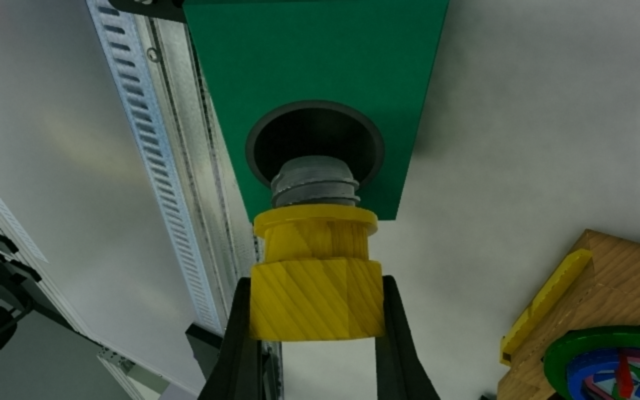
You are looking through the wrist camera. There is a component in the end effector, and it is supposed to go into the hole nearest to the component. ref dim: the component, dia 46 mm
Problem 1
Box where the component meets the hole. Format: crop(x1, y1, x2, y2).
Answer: crop(160, 30, 530, 400)
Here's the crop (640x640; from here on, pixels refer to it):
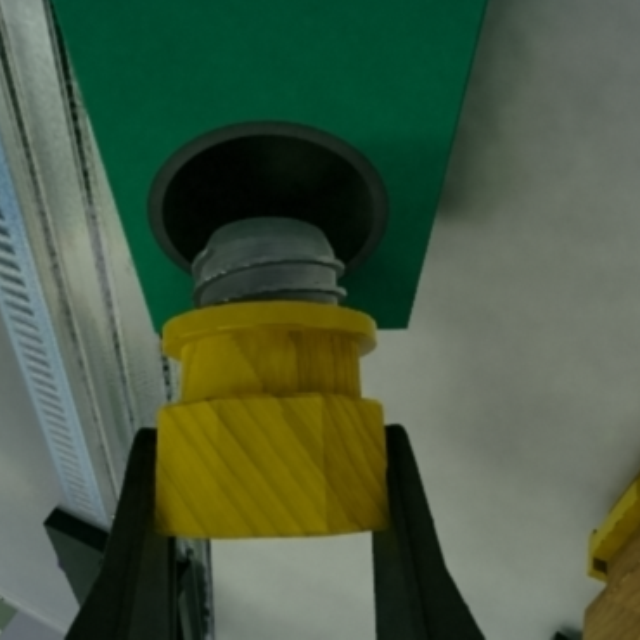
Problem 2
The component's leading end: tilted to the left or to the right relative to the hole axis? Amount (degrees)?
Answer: left, 2 deg
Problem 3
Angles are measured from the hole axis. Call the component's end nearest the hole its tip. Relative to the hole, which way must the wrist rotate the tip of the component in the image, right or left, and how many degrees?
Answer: Right, 2 degrees
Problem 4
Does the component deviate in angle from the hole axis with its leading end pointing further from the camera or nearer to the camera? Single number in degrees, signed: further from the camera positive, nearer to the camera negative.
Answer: -22
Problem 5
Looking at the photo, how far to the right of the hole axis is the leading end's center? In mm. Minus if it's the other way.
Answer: -0.1
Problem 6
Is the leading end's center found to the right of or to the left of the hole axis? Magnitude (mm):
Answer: left, 0.1 mm
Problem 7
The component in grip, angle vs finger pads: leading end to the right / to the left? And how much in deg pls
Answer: 0 deg
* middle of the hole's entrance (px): [268, 221]
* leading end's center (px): [267, 239]
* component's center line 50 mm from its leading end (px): [272, 466]
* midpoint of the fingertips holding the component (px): [272, 452]
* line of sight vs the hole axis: 44 deg
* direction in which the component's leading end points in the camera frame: [-0.02, -0.95, 0.30]
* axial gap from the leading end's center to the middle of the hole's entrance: 5.9 mm
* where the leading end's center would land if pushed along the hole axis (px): [267, 221]
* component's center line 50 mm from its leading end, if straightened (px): [266, 443]
